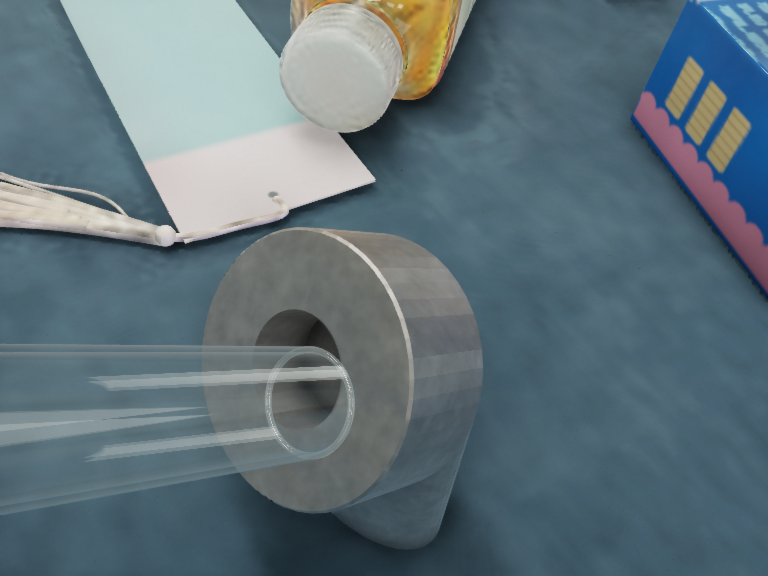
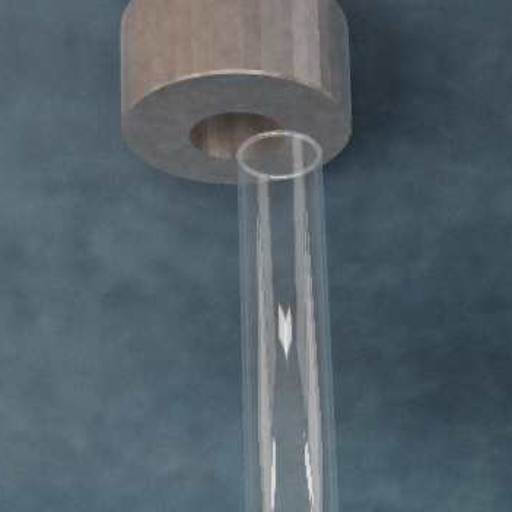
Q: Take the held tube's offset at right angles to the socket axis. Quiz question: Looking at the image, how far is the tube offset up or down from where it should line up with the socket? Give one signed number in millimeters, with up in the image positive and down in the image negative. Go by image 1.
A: -6 mm

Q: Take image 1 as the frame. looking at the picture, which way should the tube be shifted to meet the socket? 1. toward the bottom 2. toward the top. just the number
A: 2

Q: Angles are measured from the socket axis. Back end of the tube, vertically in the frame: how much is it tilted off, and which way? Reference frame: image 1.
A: 3.5°, up

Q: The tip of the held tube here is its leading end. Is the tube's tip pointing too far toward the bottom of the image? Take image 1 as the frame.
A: Yes

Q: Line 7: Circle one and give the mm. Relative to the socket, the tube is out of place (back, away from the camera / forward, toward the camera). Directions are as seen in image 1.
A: Forward, toward the camera, 8 mm

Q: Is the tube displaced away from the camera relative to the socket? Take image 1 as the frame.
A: No

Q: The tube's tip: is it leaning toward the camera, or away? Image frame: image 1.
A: away

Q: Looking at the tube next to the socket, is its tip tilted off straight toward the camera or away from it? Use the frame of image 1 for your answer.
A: Its tip is tilted off away from the camera.

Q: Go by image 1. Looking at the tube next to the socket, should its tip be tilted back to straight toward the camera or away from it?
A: Its tip should be tilted back toward the camera.
